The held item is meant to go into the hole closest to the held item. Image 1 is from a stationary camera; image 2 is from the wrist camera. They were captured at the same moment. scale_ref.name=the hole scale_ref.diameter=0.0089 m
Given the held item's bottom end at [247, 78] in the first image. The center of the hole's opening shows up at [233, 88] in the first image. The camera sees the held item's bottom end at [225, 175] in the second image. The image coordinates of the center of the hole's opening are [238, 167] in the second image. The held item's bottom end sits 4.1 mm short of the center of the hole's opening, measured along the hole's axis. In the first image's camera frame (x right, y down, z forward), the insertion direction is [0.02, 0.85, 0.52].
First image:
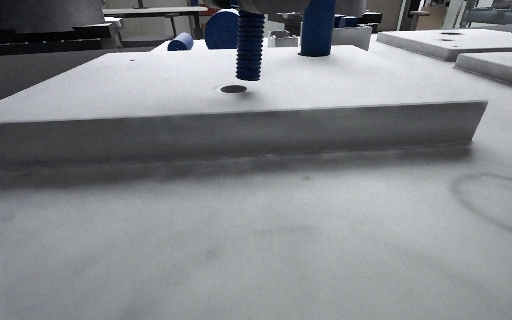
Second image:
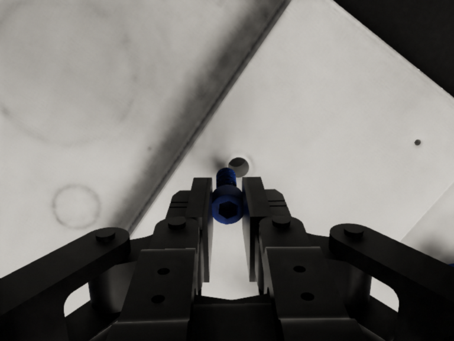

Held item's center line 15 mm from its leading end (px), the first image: [251, 27]
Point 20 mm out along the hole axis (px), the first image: [229, 23]
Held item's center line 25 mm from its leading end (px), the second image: [227, 205]
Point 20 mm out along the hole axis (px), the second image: [242, 184]
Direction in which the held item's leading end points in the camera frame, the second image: [-0.03, -0.43, 0.90]
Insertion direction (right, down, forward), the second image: [-0.05, -0.33, 0.94]
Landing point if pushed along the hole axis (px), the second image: [225, 172]
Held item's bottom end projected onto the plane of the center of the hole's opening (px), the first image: [248, 90]

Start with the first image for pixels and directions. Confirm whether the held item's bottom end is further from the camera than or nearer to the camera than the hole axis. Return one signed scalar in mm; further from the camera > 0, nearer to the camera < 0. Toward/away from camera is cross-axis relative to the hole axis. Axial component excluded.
-3.3

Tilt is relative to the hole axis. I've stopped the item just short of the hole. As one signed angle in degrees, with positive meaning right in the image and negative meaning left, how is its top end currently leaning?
6°
